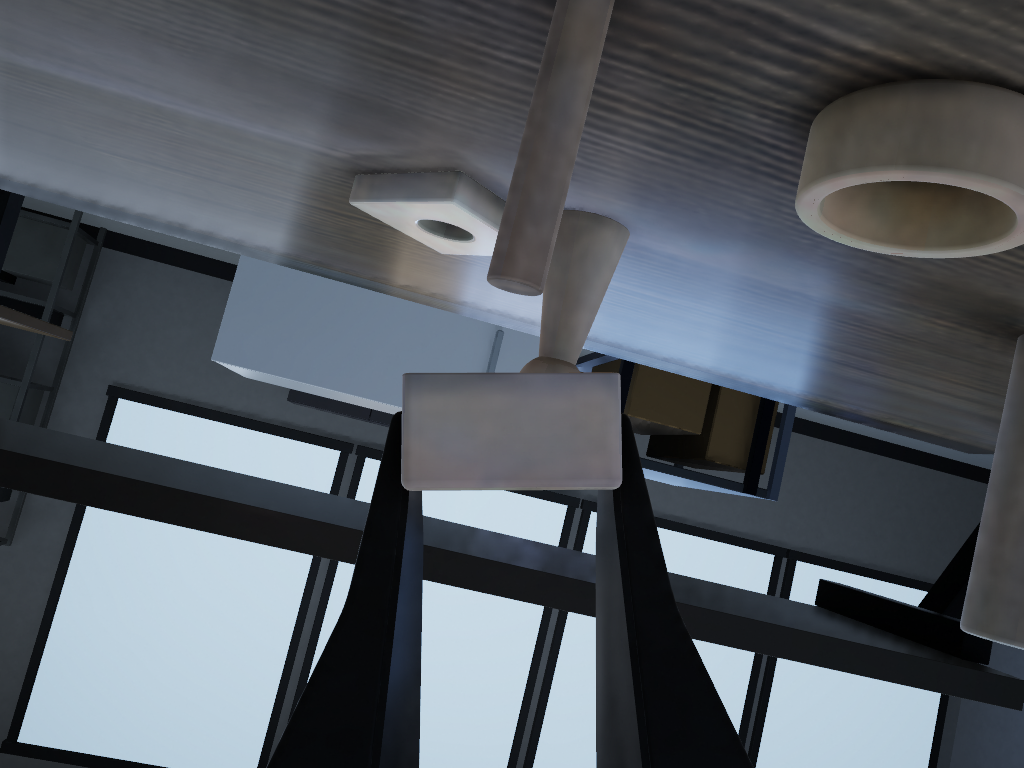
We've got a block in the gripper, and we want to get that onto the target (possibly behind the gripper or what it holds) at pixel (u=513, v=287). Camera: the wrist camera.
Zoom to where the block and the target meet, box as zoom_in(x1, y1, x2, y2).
zoom_in(320, 240, 630, 550)
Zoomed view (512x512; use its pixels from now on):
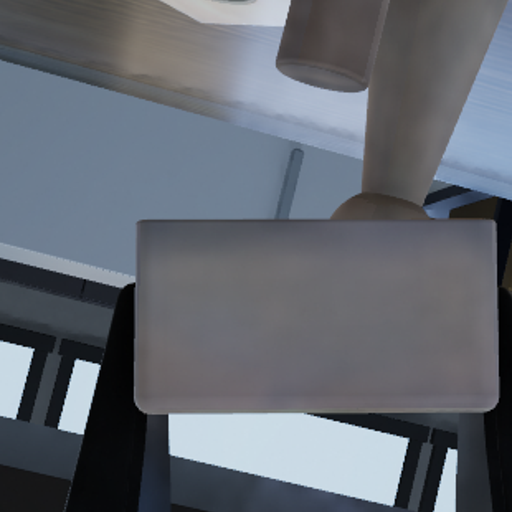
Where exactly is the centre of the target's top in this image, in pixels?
(320, 79)
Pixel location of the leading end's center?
(314, 236)
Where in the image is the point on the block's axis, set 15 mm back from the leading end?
(315, 400)
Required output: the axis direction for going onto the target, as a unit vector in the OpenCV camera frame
[0.24, -0.97, 0.11]
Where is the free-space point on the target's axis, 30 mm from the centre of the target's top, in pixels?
(239, 406)
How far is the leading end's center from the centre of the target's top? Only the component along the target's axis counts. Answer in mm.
13.4 mm
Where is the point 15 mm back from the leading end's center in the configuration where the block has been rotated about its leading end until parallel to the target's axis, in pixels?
(275, 395)
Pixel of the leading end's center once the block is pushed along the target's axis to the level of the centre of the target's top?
(348, 96)
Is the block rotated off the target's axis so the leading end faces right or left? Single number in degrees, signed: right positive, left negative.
-14
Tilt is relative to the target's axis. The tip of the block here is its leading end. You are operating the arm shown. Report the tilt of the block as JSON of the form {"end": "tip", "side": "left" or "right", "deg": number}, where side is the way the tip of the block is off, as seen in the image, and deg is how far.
{"end": "tip", "side": "left", "deg": 14}
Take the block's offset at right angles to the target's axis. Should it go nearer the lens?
Yes
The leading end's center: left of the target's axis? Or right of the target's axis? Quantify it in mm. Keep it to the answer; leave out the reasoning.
Right, 2.9 mm
